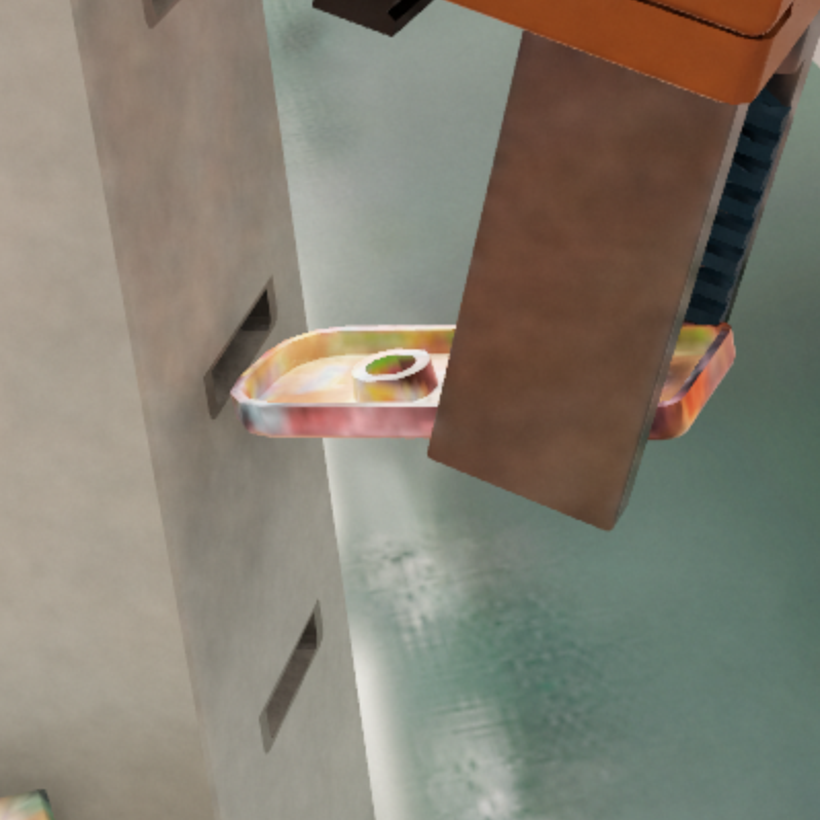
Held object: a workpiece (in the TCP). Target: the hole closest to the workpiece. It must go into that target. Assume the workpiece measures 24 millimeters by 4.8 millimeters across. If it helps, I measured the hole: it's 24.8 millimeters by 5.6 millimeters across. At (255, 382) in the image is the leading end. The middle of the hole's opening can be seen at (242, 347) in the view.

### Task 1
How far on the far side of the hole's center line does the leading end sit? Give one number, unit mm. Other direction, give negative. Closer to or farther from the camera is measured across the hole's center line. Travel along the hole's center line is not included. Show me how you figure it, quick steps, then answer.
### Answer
Leading end at (255, 382), hole at (242, 347)
Gap along the axis ≈ 5.6 mm
Pushed straight in, it lands at (215, 381)
Its miss has a component of 27.3 px nearer to the camera
Scale that way ≈ 2.5 px/mm
Offset = 27.3 / 2.5 = 10.9 mm
So: -10.9
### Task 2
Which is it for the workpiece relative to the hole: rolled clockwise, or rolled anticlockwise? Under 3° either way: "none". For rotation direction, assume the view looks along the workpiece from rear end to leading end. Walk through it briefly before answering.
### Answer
Across its leading end, its midline runs from (251, 365) to (259, 399)
Matched to the hole, that would run from (251, 365) to (260, 398)
So it's rolled about 2° clockwise
So: none
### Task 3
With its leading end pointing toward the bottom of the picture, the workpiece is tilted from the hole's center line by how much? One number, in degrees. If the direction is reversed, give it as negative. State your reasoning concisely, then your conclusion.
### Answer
Leading end at (255, 382)
50 mm back along its center line: (617, 381)
If it were straight, that would be at (638, 389)
The difference has a component of 7.9 px toward the top of the picture
At about 8.16 px/mm, that's 7.9 / 8.16 = 1.0 mm
Its rear end leans asin(1.0 / 50) = 1° that way, so its leading end points toward the bottom of the picture
So: 1
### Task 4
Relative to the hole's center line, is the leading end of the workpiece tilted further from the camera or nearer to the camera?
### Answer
Further
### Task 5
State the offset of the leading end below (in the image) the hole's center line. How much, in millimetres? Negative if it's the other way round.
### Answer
4.6
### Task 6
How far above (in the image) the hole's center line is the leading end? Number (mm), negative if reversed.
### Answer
-4.6
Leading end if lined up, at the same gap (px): (282, 347)
